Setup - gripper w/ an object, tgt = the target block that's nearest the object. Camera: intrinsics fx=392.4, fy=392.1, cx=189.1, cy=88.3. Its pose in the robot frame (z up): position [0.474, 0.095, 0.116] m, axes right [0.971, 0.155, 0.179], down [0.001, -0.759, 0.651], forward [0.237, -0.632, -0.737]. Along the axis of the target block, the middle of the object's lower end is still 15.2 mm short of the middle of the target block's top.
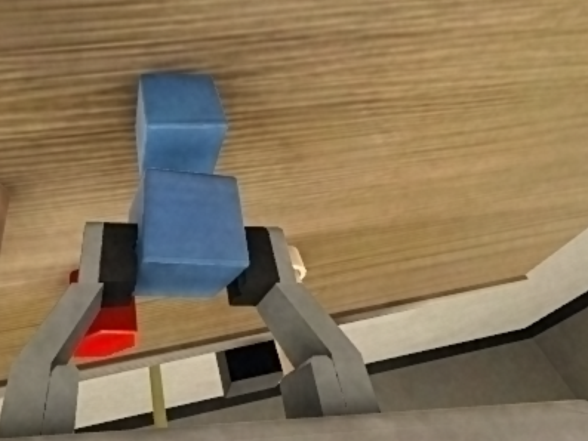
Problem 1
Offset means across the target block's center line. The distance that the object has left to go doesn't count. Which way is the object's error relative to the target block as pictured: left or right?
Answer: Left

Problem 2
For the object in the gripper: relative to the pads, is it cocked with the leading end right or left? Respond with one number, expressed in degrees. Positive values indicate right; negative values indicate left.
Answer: 0

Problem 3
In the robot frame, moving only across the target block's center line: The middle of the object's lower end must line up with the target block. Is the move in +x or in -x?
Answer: +x

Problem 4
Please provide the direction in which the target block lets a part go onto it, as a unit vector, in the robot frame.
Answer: [0.00, 0.00, -1.00]

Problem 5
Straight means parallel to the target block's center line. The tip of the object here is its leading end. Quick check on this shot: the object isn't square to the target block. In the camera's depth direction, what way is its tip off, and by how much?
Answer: Toward the camera, 4°

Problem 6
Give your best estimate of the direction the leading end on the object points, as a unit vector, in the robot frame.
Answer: [0.10, 0.10, -0.99]

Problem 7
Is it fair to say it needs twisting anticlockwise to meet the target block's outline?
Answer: Yes

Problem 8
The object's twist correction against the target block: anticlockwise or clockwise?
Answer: The twist correction is anticlockwise.

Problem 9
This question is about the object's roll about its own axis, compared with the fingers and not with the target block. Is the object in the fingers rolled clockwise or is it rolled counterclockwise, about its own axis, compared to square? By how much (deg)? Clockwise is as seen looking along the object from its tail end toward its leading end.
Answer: Clockwise, 5°

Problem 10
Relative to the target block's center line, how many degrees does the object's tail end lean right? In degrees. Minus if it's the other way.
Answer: -7

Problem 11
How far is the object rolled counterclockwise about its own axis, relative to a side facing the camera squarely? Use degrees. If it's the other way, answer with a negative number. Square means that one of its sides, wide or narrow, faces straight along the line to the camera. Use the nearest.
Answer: -18

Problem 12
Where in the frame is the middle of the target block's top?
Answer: (183, 154)

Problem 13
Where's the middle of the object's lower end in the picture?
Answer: (180, 192)

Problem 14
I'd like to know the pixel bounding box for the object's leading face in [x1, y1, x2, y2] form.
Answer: [128, 164, 237, 215]

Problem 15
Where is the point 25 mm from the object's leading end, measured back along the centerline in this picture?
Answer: (184, 272)

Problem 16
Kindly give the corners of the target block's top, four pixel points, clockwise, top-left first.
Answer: (147, 126), (229, 125), (213, 178), (140, 182)

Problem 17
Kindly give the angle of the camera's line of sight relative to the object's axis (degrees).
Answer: 61°

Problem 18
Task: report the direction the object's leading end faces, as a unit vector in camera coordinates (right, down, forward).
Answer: [-0.06, -0.72, 0.69]

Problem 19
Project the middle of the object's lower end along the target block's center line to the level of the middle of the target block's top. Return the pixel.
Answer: (173, 156)

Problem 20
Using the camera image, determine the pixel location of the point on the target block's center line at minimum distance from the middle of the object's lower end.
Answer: (190, 190)
